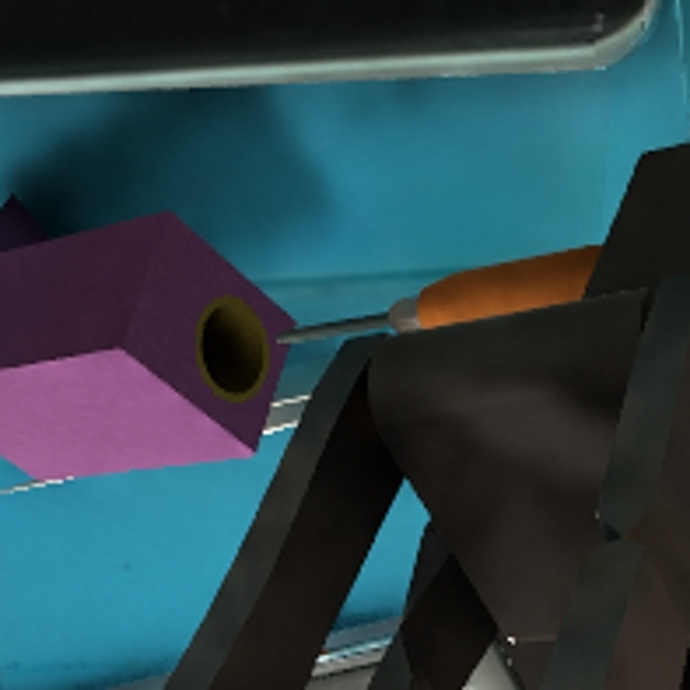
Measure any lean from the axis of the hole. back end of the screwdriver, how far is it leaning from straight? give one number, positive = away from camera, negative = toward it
+5°
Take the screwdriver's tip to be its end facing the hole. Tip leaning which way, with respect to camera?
Toward the camera.
